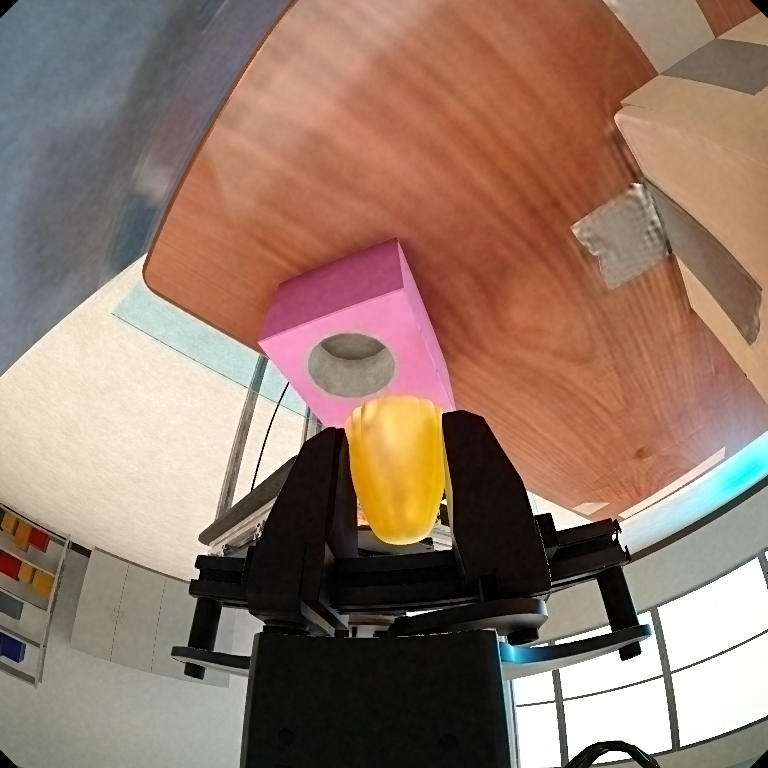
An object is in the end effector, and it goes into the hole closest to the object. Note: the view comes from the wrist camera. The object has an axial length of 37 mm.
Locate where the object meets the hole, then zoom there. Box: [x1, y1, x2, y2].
[150, 250, 530, 630]
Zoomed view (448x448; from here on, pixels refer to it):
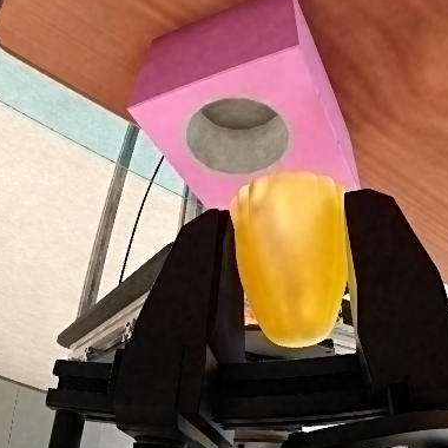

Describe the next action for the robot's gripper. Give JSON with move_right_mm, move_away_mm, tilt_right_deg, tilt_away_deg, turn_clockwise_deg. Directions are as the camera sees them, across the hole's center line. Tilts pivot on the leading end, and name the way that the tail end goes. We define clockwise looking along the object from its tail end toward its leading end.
{"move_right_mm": -14.7, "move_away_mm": 3.4, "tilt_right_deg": -1, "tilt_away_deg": -5, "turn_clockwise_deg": 0}
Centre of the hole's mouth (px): (236, 139)
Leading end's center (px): (288, 204)
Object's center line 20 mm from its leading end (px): (293, 275)
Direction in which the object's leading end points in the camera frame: [-0.04, -0.77, 0.63]
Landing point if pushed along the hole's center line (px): (284, 131)
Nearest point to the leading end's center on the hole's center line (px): (232, 212)
